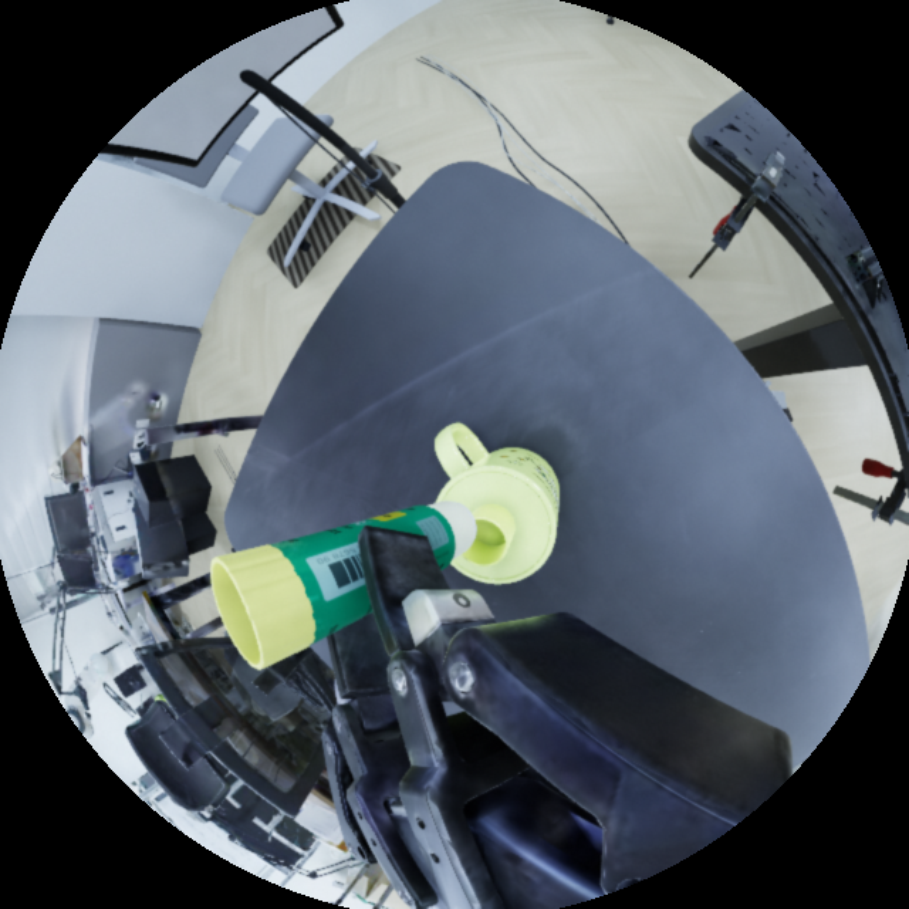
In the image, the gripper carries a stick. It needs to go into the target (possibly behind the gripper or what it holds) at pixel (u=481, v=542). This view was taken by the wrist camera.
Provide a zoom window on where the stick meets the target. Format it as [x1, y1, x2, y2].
[280, 420, 540, 680]
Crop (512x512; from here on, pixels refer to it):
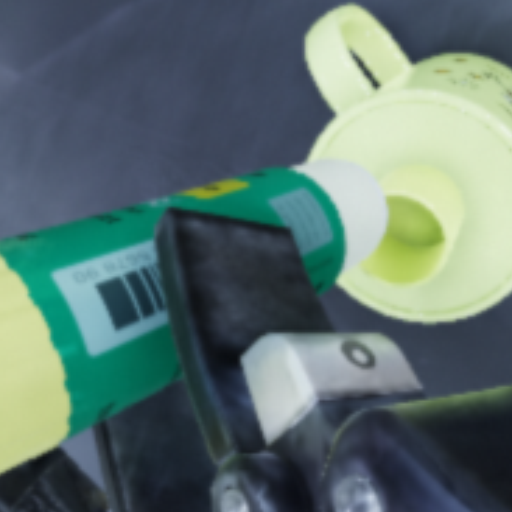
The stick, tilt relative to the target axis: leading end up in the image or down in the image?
down
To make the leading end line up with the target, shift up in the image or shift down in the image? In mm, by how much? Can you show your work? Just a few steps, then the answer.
Leading end at (343, 208), target at (397, 240)
Gap along the axis ≈ 23.7 mm
Pushed straight in, it lands at (371, 180)
Its miss has a component of 57.2 px up in the image
Scale that way ≈ 3.28 px/mm
Offset = 57.2 / 3.28 = 17.4 mm
Final answer: down, 17.4 mm
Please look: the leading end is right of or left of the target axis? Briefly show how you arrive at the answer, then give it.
Leading end at (343, 208), target at (397, 240)
Gap along the axis ≈ 23.7 mm
Pushed straight in, it lands at (371, 180)
Its miss has a component of 27.3 px left
Scale that way ≈ 3.42 px/mm
Offset = 27.3 / 3.42 = 8.0 mm
Final answer: left
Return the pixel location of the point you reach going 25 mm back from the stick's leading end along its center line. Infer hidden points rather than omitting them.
(285, 234)
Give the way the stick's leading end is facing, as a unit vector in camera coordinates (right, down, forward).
[0.50, -0.04, 0.87]
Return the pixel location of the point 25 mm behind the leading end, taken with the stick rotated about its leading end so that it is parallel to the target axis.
(305, 246)
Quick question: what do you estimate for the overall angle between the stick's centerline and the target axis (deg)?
12°
